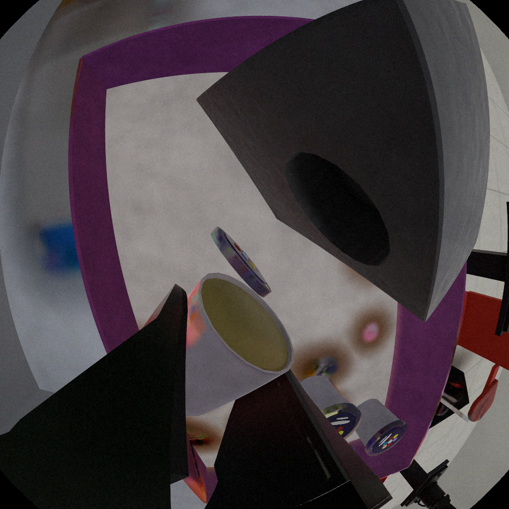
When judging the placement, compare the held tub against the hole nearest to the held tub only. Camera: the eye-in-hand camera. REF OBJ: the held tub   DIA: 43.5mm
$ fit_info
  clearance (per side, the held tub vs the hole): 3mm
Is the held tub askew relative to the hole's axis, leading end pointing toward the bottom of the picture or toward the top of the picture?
up

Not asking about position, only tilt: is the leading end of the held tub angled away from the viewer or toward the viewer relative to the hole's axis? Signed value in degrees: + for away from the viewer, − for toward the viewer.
-17

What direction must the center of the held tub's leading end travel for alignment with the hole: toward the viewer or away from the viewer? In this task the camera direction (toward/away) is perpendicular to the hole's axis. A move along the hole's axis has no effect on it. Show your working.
Leading end at (250, 319), hole at (332, 213)
Gap along the axis ≈ 46.0 mm
Pushed straight in, it lands at (346, 233)
Its miss has a component of 4.2 px away from the viewer
Scale that way ≈ 1.08 px/mm
Offset = 4.2 / 1.08 = 3.9 mm
=> toward

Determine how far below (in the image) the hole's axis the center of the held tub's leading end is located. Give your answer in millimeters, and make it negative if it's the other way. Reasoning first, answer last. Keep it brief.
Leading end at (250, 319), hole at (332, 213)
Gap along the axis ≈ 46.0 mm
Pushed straight in, it lands at (346, 233)
Its miss has a component of 24.0 px toward the bottom of the picture
Scale that way ≈ 2.77 px/mm
Offset = 24.0 / 2.77 = 8.7 mm
=> 8.7

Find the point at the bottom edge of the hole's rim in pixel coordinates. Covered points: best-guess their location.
(378, 265)

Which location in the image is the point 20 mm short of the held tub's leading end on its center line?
(216, 348)

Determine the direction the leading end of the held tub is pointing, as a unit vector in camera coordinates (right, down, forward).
[0.67, -0.69, -0.25]

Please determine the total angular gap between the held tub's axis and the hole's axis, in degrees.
18
